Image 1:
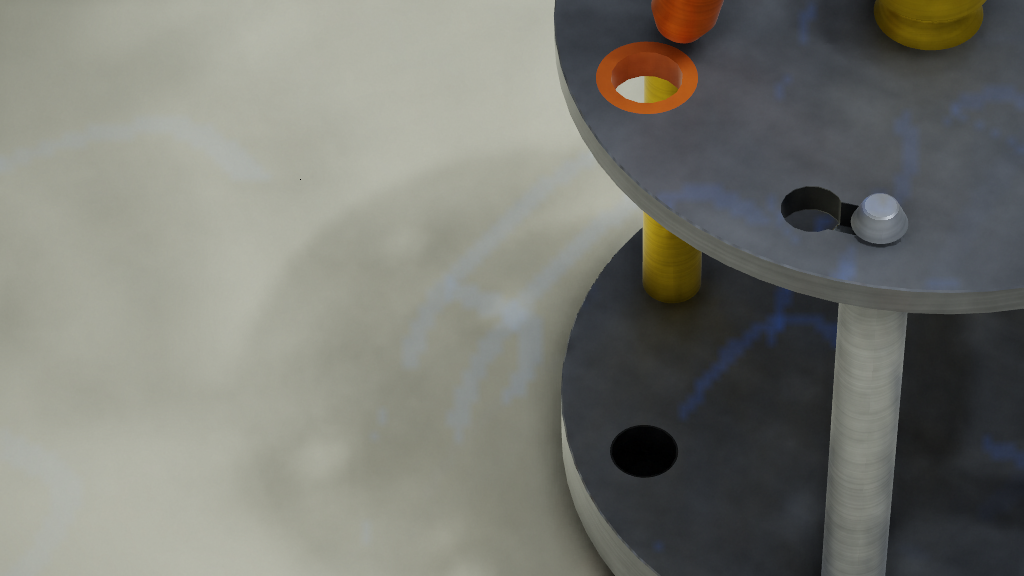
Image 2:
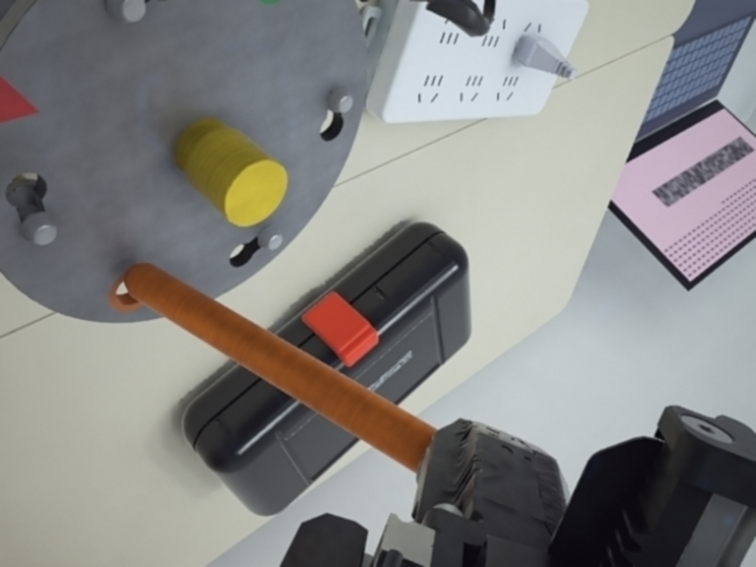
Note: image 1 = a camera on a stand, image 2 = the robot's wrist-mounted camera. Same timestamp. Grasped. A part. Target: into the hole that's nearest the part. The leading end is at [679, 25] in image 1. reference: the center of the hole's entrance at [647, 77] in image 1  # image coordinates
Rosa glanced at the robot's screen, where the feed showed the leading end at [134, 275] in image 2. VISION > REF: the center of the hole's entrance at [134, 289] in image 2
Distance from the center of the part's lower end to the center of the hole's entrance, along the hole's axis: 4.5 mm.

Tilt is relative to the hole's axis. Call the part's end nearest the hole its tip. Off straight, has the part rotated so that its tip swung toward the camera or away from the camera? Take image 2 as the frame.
Away from the camera
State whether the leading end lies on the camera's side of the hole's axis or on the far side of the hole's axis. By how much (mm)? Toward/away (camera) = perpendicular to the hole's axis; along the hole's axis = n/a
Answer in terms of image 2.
9.9 mm to the camera's side
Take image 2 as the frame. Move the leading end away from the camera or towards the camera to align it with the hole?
Away
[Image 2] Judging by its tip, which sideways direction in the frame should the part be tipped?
Right
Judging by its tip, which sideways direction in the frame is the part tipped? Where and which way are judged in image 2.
Left
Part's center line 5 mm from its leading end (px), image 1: [685, 6]
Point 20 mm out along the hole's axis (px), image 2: [166, 326]
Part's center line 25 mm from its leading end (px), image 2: [190, 309]
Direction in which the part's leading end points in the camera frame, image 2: [-0.80, -0.40, 0.44]
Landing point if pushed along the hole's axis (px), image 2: [127, 267]
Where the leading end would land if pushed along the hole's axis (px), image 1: [678, 43]
